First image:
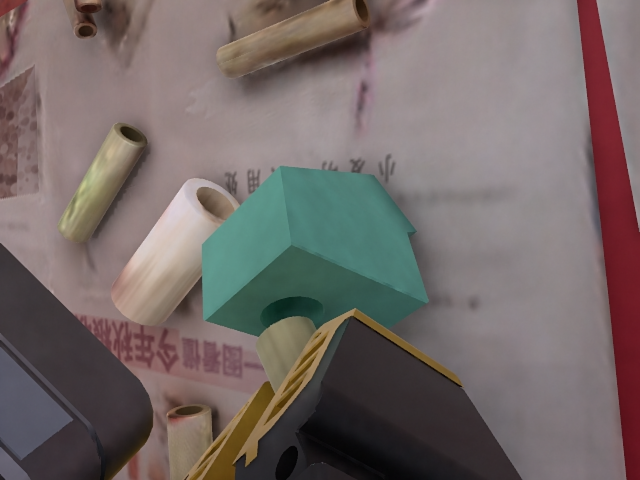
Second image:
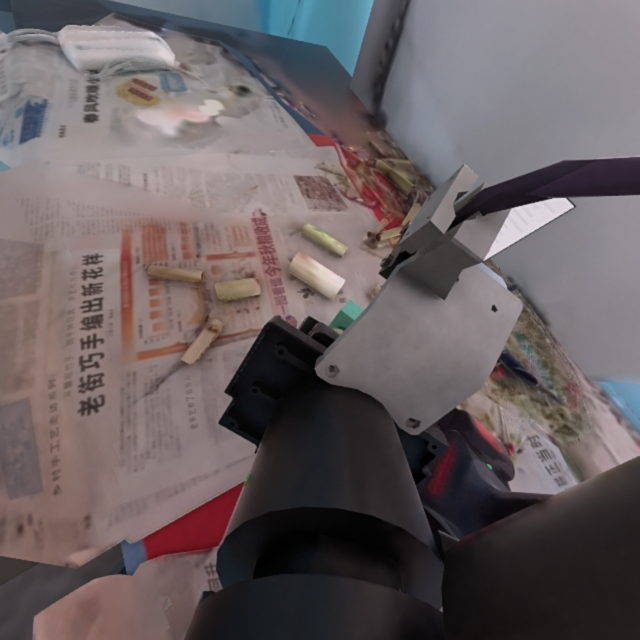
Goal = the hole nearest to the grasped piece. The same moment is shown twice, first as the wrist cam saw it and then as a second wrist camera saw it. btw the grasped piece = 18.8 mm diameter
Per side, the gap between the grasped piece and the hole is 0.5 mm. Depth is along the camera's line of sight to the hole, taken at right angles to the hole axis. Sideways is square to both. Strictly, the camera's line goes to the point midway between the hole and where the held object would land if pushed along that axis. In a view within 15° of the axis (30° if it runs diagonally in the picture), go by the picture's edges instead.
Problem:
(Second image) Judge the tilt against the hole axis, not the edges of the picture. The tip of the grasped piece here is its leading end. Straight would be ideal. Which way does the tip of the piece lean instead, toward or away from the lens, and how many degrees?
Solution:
Toward the lens, 11.8°

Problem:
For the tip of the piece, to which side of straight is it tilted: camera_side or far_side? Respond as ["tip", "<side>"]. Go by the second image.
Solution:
["tip", "camera_side"]

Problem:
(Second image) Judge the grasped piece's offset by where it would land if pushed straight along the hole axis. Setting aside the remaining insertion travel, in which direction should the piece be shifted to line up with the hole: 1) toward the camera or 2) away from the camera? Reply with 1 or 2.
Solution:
2

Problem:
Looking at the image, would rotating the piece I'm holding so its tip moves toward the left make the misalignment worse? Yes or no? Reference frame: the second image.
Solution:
Yes

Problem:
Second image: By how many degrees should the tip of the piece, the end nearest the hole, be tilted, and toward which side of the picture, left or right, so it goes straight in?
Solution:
10.8° to the right

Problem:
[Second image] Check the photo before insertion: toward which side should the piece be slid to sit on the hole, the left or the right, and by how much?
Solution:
The right, 2.6 mm

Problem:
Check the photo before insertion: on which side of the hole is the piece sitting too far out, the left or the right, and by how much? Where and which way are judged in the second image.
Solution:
The left, 2.6 mm
